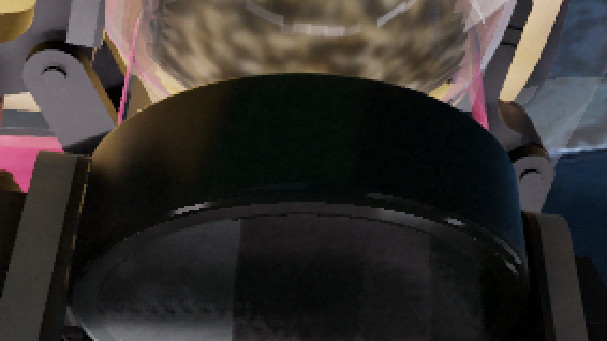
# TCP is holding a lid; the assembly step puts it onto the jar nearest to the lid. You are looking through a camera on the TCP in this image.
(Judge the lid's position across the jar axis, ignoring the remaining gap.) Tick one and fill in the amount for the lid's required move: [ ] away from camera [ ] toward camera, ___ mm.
Away from camera, 3.3 mm
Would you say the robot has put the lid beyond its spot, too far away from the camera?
No
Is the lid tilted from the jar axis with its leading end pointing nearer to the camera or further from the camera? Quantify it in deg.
0.6° further
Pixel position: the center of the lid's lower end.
[305, 202]
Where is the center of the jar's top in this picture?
[307, 94]
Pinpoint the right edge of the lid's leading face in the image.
[513, 204]
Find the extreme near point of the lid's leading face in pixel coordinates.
[310, 69]
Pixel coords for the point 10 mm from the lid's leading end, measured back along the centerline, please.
[304, 261]
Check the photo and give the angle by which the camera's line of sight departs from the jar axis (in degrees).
53.2
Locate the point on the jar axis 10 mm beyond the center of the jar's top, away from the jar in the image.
[305, 143]
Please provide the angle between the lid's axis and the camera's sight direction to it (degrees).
59.1
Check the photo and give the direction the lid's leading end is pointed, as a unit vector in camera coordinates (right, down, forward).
[-0.05, -0.78, 0.63]
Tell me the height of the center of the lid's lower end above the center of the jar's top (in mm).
23.1
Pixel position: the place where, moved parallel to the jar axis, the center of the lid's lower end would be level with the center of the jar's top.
[310, 82]
